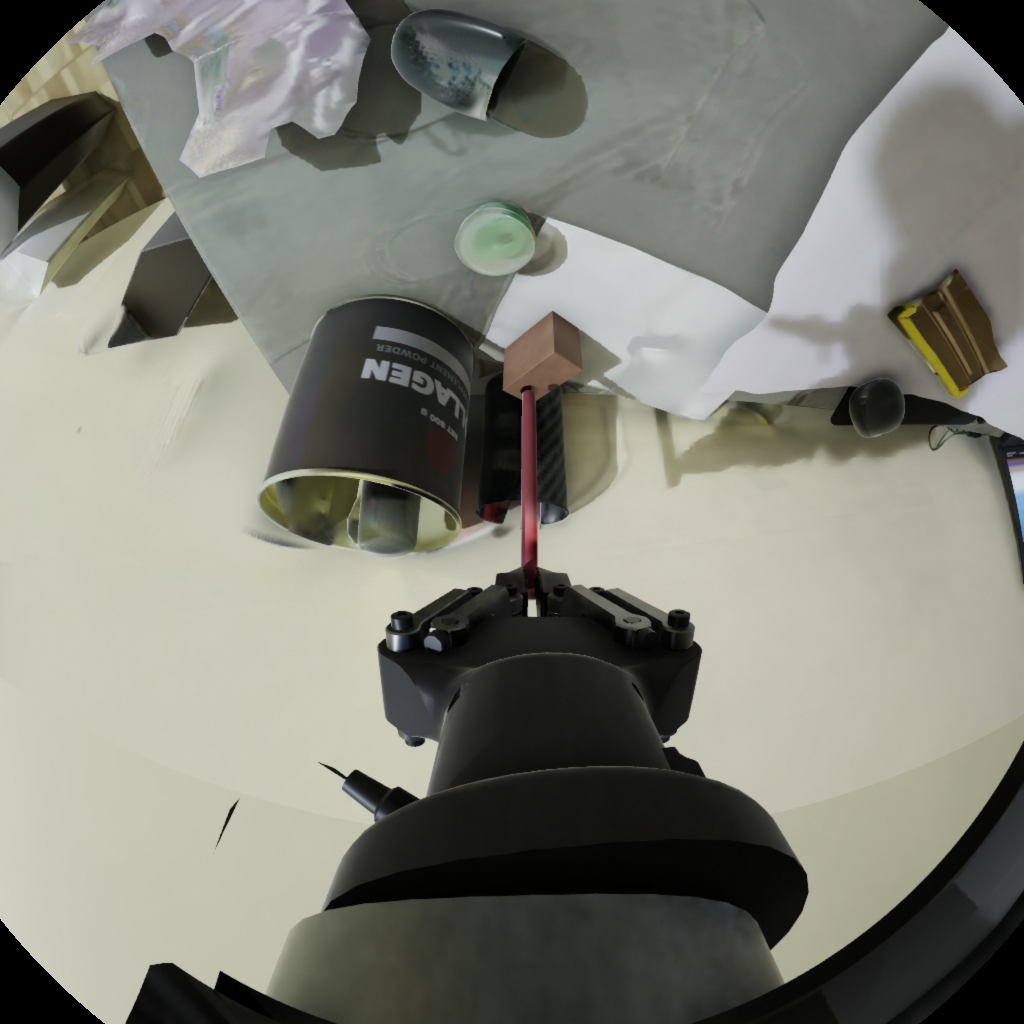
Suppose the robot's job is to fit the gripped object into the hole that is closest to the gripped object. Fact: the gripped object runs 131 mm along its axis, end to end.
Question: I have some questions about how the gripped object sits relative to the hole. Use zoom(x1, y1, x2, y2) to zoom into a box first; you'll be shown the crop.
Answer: zoom(460, 330, 590, 460)
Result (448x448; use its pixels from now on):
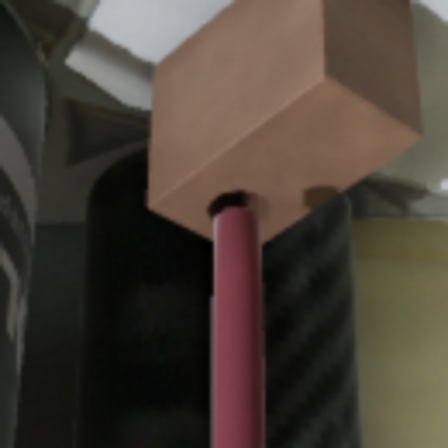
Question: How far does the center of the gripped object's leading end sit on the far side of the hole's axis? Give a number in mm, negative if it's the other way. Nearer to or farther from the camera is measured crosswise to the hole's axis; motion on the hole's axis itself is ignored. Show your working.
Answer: Leading end at x=237, y=218, hole at x=240, y=211
Gap along the axis ≈ 17.1 mm
Pushed straight in, it lands at x=237, y=148
Its miss has a component of 62.3 px nearer to the camera
Scale that way ≈ 3.22 px/mm
Offset = 62.3 / 3.22 = 19.3 mm
Answer: -19.3
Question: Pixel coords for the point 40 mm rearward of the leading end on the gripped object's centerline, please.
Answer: x=238, y=400
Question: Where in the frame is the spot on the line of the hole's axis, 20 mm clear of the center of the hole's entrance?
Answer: x=239, y=291
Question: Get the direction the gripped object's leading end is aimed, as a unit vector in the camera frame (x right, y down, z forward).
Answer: [0.01, -0.91, 0.41]
